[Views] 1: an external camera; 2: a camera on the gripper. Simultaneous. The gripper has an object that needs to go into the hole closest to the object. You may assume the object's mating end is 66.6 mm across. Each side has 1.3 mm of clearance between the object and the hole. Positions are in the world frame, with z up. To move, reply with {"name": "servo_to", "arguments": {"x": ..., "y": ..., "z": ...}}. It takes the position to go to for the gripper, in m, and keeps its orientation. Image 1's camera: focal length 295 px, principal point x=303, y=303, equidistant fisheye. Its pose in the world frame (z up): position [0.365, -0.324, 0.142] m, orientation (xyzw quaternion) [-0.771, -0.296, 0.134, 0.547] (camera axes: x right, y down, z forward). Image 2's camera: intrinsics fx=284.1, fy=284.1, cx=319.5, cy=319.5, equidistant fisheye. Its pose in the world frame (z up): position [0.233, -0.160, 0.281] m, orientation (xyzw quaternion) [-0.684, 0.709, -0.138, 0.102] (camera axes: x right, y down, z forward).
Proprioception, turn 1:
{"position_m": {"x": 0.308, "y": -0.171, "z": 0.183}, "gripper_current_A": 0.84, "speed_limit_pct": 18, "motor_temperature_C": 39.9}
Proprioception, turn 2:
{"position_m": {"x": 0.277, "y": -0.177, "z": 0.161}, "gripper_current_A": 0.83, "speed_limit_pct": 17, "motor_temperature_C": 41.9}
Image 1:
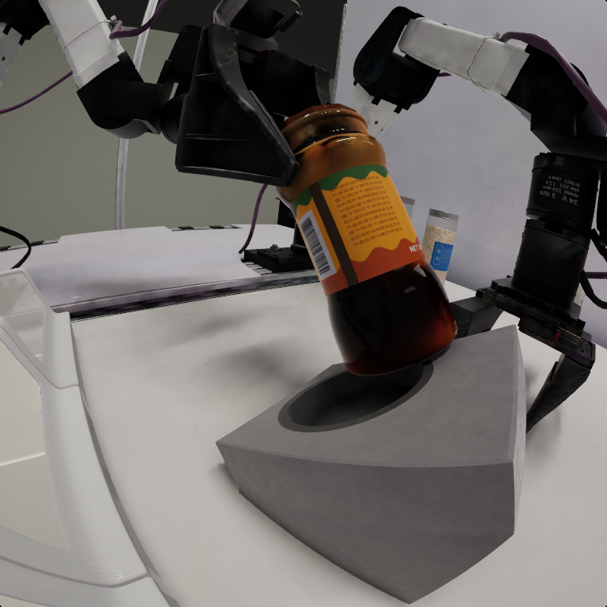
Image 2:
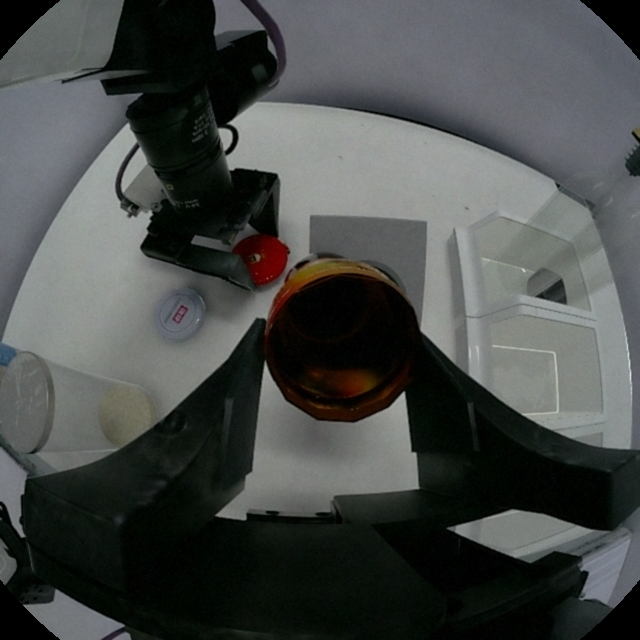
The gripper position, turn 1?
{"x": 0.308, "y": -0.171, "z": 0.183}
